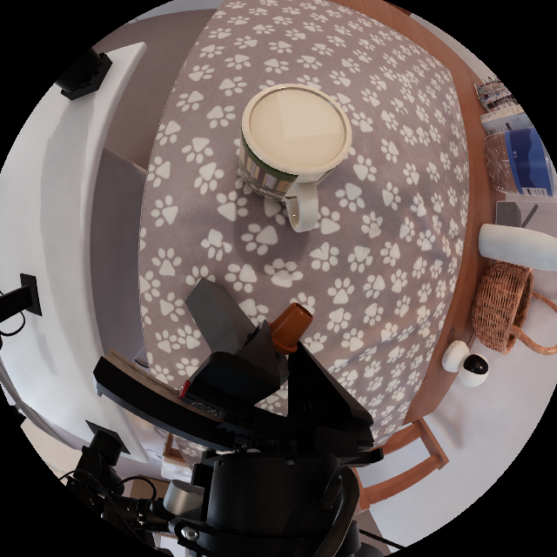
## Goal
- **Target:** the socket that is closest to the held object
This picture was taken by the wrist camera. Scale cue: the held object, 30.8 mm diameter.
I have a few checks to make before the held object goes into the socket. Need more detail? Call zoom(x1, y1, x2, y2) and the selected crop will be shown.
zoom(230, 280, 340, 390)
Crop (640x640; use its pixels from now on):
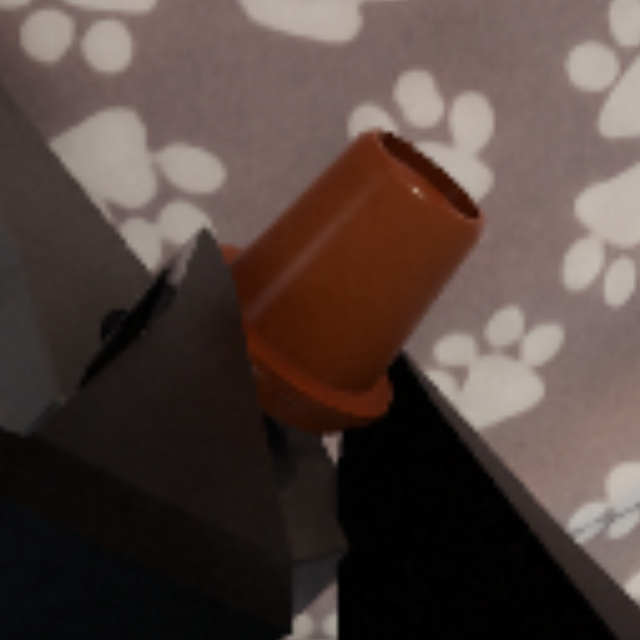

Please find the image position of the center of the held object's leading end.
[267, 363]

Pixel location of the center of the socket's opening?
[201, 398]

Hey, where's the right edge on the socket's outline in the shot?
[294, 484]

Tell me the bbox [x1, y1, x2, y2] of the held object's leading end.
[183, 290, 347, 439]

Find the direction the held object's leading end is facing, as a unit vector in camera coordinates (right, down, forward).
[-0.61, 0.78, 0.16]

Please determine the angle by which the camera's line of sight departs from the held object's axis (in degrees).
67°

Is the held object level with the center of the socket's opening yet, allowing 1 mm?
no

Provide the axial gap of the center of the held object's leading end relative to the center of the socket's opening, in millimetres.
8.5 mm

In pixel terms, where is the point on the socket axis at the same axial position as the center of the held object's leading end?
[244, 352]

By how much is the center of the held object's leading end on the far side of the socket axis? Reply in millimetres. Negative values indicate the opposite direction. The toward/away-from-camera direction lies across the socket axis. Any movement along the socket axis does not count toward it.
3.5

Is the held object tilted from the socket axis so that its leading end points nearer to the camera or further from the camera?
further

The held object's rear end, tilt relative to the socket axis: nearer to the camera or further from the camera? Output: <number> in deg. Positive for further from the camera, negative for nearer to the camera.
-6

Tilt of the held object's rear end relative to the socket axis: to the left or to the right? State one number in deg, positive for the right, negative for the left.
-1
